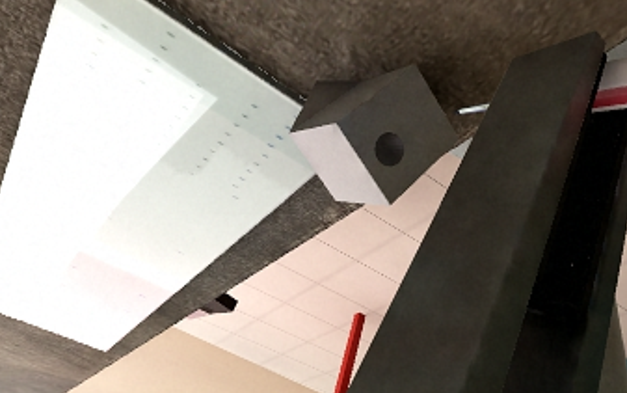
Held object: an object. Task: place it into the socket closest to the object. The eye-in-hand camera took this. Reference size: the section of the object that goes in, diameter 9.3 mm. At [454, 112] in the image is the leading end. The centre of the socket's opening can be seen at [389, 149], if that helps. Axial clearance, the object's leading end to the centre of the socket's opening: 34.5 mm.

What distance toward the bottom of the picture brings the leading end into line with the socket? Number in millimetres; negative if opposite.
9.3
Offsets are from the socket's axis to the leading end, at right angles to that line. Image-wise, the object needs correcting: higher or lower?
Lower
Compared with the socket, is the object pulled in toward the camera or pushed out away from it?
Pushed out
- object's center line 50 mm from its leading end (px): [597, 87]
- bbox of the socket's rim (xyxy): [374, 132, 404, 166]
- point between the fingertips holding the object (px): [577, 82]
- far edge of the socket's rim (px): [403, 147]
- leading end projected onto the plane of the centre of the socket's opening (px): [395, 123]
